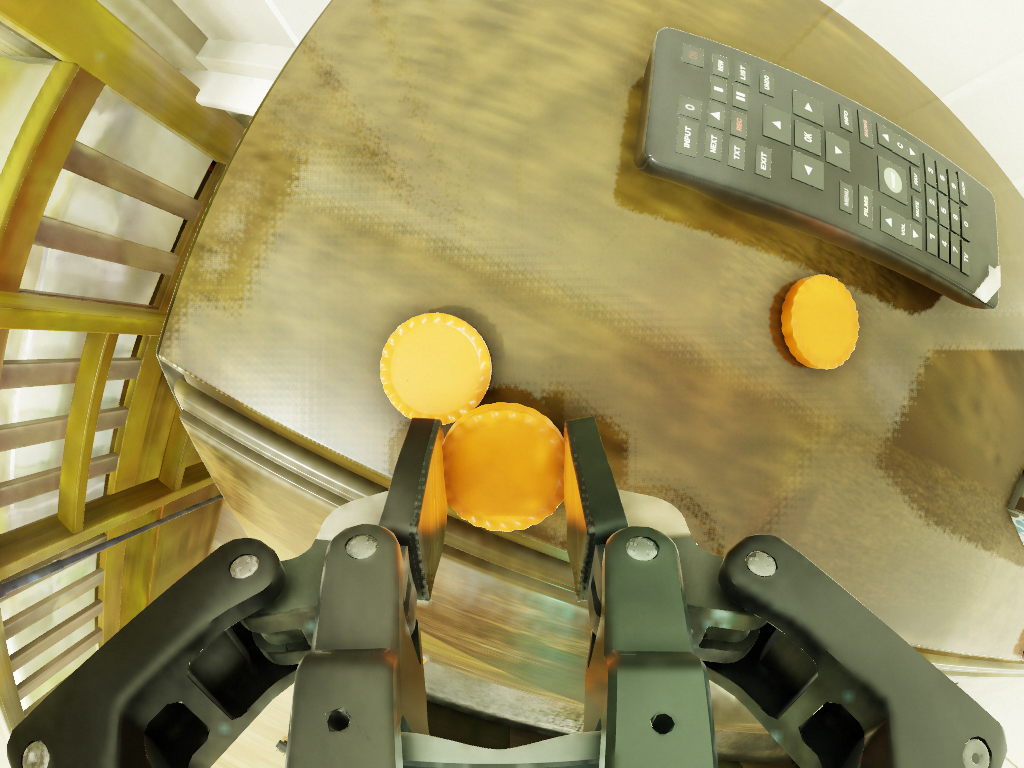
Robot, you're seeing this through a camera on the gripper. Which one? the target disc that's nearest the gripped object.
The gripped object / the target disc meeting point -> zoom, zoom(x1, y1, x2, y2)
zoom(240, 170, 680, 610)
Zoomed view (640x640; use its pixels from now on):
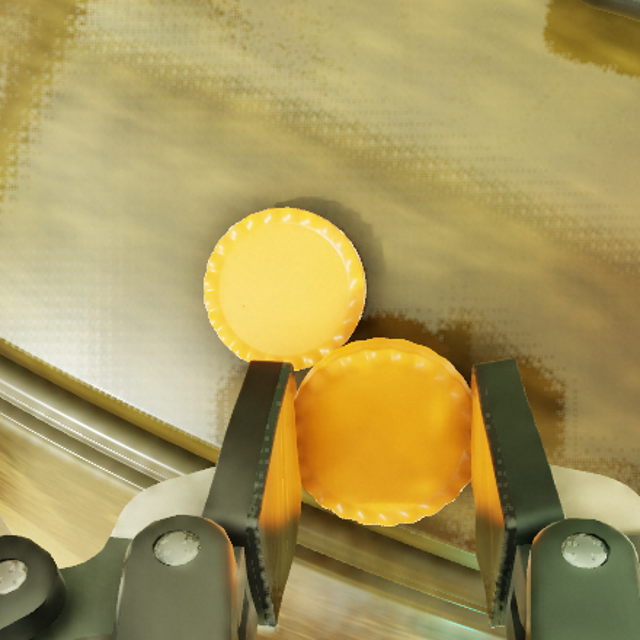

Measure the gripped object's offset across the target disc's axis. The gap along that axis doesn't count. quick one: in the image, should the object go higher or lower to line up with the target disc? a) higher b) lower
a

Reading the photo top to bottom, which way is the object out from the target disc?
Toward the bottom

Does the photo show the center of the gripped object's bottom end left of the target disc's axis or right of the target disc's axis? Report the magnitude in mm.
right, 20 mm

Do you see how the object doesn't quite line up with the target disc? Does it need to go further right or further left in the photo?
It needs to go further left.

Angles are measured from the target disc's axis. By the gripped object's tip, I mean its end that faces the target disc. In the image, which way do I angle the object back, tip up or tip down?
Tip down

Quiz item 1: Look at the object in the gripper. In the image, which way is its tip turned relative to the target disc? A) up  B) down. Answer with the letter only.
A

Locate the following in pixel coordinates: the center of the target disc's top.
(282, 290)

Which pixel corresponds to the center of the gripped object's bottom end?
(384, 426)

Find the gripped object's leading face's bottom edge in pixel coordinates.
(384, 506)

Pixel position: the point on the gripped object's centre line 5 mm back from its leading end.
(383, 439)

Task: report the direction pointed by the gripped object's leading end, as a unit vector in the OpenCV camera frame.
[0.00, -0.24, 0.97]

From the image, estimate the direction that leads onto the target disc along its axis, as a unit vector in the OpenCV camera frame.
[-0.01, -0.07, 1.00]

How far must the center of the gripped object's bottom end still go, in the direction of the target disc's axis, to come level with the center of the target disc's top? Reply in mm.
Hard to tell from nearly end-on: roughly 15 to 28 mm. A side view would settle it.
